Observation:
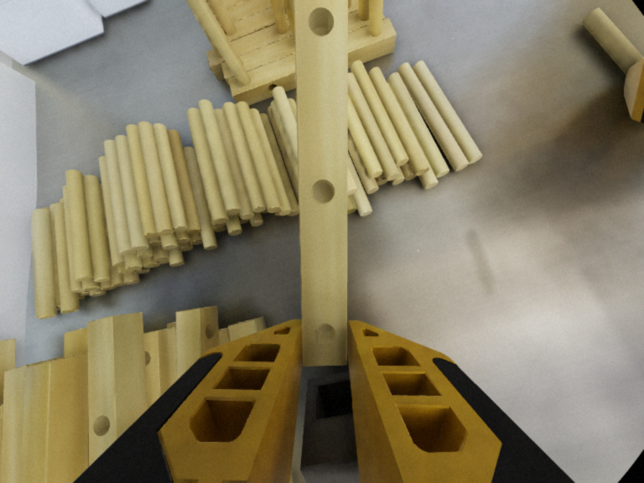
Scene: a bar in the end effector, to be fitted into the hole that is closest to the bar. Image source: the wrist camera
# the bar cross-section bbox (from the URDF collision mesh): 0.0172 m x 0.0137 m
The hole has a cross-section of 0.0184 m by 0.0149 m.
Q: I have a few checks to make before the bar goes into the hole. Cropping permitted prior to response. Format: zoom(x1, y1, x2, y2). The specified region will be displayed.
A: zoom(130, 170, 440, 480)
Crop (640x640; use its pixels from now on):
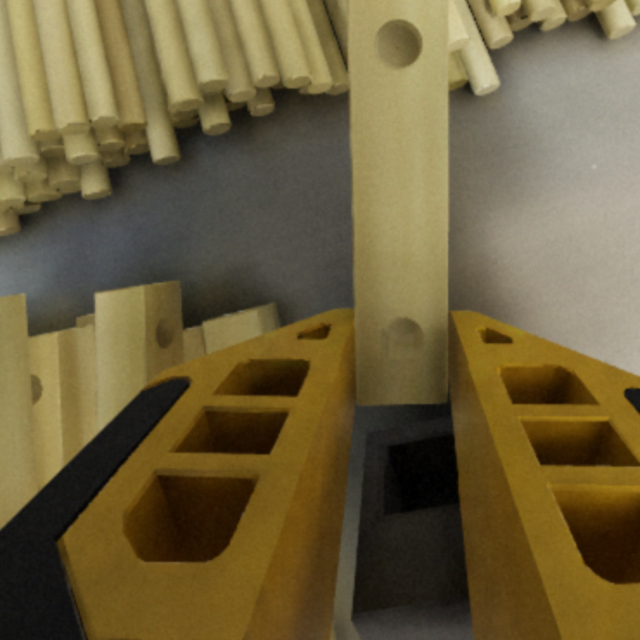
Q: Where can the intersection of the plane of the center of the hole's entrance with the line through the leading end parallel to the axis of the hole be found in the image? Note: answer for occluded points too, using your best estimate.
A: [427, 458]
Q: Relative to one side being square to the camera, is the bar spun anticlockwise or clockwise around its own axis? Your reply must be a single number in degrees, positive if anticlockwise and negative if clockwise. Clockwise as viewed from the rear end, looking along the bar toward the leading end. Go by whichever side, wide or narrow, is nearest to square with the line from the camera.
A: 1.7
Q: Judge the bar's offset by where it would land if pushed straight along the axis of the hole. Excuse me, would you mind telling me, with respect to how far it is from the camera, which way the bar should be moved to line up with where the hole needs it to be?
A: Nearer the camera
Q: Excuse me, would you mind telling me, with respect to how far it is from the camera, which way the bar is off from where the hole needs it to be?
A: Too far from the camera
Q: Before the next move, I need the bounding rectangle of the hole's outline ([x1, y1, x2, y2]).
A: [382, 431, 473, 516]
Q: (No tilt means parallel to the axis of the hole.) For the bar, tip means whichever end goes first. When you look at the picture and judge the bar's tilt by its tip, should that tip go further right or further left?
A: The tip should go further right.
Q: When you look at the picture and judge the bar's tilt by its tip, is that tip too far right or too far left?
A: The tip is too far left.
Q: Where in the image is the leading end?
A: [401, 383]
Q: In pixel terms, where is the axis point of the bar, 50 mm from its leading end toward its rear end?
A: [398, 136]
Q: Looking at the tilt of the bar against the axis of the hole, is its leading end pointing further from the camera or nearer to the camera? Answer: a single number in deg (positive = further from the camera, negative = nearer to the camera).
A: -7.4
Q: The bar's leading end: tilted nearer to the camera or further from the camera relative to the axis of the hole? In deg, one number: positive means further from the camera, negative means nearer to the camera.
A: -7.4
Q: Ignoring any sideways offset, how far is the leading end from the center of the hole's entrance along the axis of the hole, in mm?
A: 22 mm
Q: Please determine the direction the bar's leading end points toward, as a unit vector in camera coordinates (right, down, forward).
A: [0.01, 0.99, 0.13]
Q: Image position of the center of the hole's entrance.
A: [426, 471]
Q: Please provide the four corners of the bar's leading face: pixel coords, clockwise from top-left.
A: [360, 364], [439, 362], [448, 404], [356, 407]
